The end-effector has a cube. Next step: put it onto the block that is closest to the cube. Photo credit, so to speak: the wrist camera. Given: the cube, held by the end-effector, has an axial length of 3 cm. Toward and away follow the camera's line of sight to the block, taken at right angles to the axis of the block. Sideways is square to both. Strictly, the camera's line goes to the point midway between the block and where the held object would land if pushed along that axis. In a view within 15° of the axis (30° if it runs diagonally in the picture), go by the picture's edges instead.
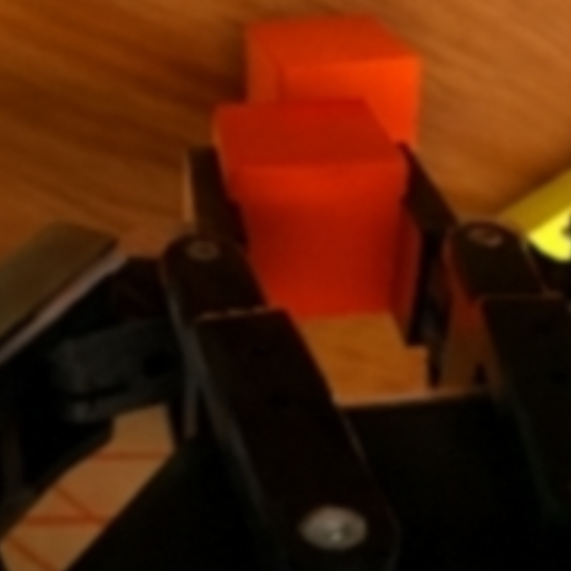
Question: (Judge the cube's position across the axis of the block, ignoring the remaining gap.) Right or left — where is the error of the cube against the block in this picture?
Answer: Left
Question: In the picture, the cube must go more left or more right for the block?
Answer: More right
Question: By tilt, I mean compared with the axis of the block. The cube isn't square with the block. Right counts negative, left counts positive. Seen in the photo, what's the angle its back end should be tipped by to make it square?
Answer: -4°
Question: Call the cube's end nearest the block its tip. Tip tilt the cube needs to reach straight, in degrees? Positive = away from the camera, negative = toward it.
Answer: -5°
